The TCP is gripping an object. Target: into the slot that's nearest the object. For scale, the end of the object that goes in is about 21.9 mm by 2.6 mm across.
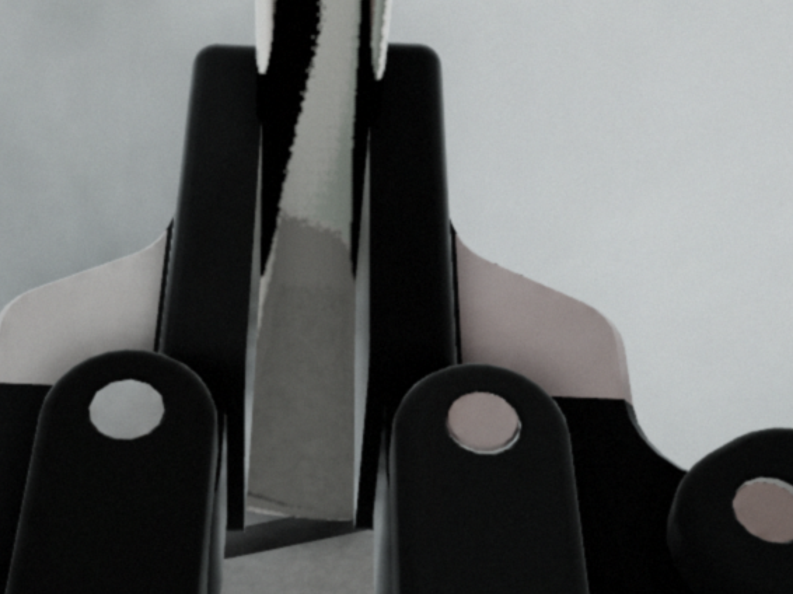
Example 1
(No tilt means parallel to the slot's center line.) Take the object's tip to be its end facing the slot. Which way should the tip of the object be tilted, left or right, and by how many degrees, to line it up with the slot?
Right, 5 degrees

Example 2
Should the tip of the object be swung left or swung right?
It should be swung right.

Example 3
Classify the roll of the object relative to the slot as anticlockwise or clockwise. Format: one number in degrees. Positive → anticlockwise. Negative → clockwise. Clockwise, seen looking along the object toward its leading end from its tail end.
-17

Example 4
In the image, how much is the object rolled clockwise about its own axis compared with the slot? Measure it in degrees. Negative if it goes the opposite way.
17

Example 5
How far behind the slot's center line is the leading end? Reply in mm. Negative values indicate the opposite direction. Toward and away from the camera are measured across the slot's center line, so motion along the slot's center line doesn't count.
1

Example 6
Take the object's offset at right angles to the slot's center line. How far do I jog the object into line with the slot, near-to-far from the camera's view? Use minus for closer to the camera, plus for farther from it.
-1 mm

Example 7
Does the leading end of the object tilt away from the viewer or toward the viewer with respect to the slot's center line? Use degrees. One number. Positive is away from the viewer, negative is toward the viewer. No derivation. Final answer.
19

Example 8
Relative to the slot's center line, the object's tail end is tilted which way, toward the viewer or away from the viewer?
toward

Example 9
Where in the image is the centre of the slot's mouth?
[304, 528]

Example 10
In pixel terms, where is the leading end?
[283, 510]

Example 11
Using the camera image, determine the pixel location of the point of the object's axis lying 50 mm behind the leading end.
[291, 264]

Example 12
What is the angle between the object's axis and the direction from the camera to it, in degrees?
27 deg

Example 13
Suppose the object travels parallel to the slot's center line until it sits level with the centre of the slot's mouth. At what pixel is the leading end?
[286, 526]

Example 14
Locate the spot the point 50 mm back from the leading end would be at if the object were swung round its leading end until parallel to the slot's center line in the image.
[221, 152]
